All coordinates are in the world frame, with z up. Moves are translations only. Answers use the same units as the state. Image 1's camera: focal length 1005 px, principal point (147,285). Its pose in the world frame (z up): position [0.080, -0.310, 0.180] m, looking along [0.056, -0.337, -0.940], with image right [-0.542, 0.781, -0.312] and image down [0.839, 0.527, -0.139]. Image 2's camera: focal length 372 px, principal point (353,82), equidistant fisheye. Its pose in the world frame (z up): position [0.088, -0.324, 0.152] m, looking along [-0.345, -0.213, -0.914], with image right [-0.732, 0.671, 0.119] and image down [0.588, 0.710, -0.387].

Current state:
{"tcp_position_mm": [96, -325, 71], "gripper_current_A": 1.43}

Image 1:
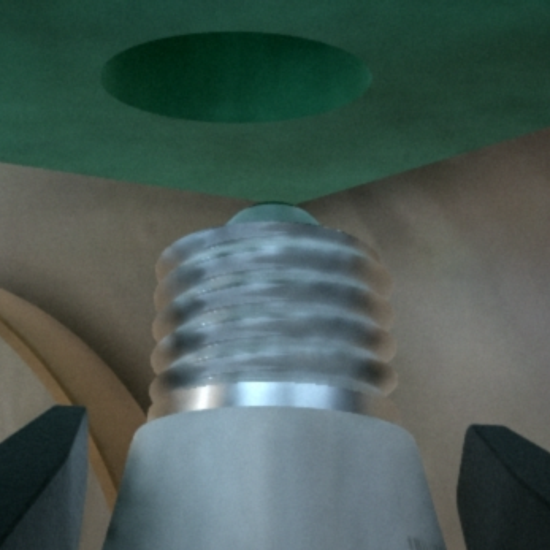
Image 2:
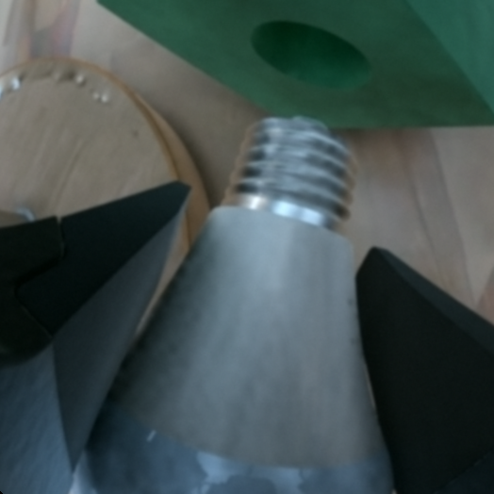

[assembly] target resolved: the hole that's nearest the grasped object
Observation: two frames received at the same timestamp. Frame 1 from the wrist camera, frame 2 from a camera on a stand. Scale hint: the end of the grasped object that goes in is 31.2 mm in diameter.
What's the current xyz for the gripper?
[96, -325, 71]

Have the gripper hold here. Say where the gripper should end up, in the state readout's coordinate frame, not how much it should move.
[96, -325, 71]

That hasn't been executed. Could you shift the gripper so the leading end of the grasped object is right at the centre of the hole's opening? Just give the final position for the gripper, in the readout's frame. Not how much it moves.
[86, -337, 72]
